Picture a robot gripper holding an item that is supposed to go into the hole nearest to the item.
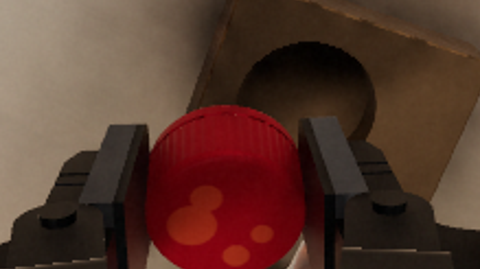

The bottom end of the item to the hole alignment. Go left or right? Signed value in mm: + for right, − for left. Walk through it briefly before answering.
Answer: Leading end at (224, 169), hole at (306, 109)
Gap along the axis ≈ 30.2 mm
Pushed straight in, it lands at (218, 113)
Its miss has a component of 85.9 px left
Scale that way ≈ 4.4 px/mm
Offset = 85.9 / 4.4 = 19.5 mm
So: 19.5
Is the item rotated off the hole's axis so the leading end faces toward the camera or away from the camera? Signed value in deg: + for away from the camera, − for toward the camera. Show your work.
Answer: Leading end at (224, 169)
10 mm back along its center line: (226, 201)
If it were straight, that would be at (226, 192)
The difference has a component of 8.9 px away from the camera
At about 4.95 px/mm, that's 8.9 / 4.95 = 1.8 mm
Its tail end leans asin(1.8 / 10) = 10° that way, so its leading end points toward the camera
So: -10
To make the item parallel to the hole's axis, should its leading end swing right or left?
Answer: left
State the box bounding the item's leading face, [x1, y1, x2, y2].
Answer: [147, 104, 300, 228]
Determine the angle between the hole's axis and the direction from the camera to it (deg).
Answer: 22 deg
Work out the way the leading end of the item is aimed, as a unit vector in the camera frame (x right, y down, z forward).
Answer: [-0.06, -0.49, 0.87]
